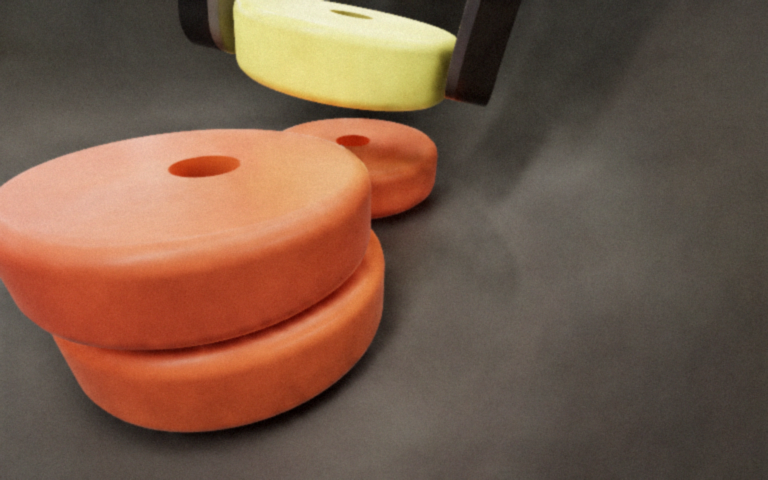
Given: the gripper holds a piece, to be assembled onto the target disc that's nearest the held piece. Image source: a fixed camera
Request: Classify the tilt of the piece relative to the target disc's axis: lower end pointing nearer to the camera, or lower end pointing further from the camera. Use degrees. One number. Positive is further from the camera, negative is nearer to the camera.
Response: 3

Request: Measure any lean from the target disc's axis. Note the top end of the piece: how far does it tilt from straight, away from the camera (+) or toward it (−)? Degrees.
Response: -3°

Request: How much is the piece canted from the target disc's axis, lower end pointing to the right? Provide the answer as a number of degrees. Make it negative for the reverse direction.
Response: -7

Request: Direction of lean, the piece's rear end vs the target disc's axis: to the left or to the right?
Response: Right

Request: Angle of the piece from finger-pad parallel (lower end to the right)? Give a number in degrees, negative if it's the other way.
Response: 0

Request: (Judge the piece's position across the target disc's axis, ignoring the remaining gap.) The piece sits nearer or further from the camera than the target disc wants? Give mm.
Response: Nearer, 6.6 mm.

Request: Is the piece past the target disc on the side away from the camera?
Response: No

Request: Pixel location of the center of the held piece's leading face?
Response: [346, 79]

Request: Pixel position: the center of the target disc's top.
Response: [353, 138]

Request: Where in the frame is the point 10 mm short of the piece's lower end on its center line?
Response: [352, 16]

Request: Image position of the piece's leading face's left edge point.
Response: [240, 62]

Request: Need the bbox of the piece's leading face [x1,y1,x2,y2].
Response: [237, 53, 445, 114]

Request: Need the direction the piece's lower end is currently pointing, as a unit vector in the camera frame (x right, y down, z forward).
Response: [-0.17, 0.80, 0.58]

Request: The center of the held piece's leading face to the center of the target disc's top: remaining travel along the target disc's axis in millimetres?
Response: 13.2 mm

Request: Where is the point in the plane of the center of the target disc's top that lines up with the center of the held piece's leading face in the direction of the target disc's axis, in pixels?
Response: [347, 148]

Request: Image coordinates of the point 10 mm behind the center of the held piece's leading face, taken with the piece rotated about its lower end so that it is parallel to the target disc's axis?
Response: [344, 15]

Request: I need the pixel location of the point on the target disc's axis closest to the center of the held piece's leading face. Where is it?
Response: [352, 73]
